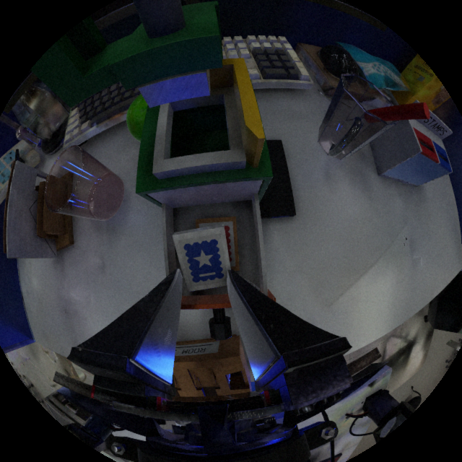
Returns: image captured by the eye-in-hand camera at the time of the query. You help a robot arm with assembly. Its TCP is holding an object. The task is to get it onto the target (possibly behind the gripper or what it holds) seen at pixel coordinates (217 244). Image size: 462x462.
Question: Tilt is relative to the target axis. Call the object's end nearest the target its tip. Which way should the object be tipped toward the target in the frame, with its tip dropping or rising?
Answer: dropping
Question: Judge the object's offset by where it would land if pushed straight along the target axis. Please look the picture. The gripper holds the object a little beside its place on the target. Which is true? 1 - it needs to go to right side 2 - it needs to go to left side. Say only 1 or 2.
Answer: 1
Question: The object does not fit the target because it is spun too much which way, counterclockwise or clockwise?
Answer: counterclockwise
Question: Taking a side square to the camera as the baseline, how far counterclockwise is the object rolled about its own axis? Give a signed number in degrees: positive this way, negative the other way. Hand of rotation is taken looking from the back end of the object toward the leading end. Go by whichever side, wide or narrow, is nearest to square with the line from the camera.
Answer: 12
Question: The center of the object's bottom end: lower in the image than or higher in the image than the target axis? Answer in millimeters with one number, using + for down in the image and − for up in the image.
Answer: 9.1
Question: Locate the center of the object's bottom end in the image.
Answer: (204, 258)
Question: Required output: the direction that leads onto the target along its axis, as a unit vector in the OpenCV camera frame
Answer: [0.03, 0.10, 0.99]
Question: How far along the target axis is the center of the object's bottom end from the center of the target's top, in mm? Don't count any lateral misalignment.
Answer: Hard to tell from nearly end-on: roughly 16 to 30 mm. A look from the side would help.
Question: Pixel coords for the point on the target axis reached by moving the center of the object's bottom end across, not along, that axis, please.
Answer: (214, 244)
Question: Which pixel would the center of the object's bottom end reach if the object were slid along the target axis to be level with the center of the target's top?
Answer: (208, 256)
